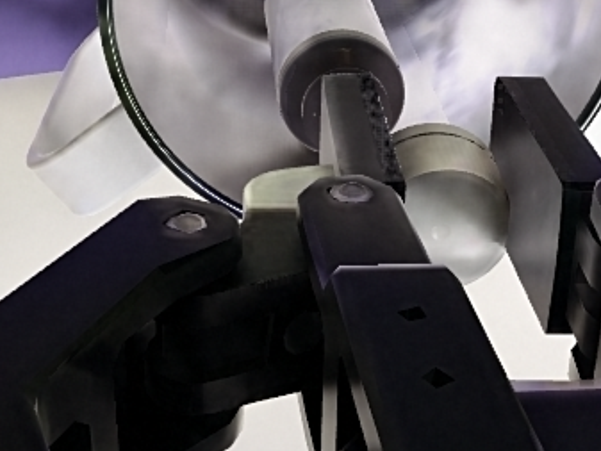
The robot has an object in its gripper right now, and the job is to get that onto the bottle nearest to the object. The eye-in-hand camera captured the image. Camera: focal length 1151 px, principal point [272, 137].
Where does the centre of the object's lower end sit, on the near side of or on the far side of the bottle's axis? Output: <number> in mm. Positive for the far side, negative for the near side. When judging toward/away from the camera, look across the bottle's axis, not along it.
-1
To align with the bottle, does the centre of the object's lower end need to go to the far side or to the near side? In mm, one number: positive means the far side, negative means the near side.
+1
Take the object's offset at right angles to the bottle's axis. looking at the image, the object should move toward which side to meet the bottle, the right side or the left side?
the left side
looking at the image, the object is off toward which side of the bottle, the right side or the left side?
the right side
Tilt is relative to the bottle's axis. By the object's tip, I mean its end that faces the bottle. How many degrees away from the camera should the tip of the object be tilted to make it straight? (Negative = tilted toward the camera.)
4°
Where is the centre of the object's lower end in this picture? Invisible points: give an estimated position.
[426, 184]
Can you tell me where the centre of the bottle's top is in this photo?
[347, 117]
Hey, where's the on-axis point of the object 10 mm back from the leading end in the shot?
[437, 219]
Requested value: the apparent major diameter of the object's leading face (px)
143 px
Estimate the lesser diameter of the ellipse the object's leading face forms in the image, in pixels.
119 px
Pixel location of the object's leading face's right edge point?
[495, 163]
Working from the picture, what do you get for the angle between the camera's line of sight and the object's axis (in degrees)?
33°
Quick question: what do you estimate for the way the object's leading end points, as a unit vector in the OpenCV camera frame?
[-0.04, -0.48, 0.87]
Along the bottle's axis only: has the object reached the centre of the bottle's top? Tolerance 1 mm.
no
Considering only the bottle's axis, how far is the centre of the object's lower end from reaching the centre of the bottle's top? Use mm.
35 mm
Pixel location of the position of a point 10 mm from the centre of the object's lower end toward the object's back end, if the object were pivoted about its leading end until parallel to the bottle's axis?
[438, 215]
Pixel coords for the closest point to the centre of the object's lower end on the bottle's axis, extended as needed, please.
[373, 208]
